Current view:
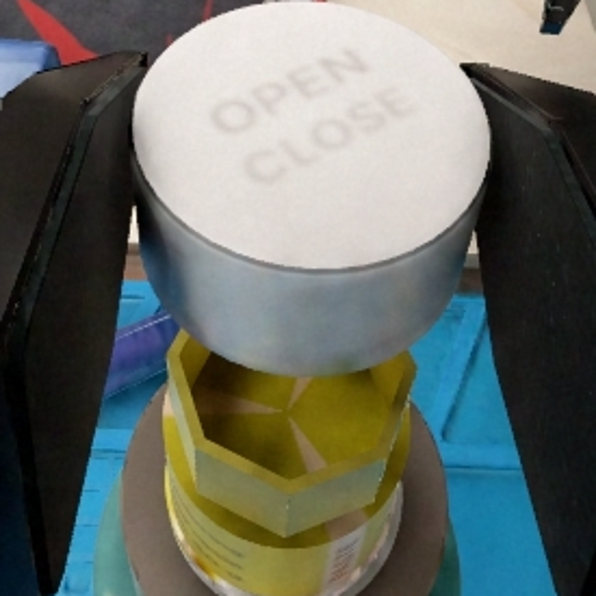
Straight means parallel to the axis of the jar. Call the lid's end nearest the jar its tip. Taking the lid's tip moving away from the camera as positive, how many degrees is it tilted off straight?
-2°
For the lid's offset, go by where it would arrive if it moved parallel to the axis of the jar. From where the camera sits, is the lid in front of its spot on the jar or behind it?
behind
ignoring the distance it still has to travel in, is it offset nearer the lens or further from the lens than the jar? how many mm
further from the lens, 3.7 mm
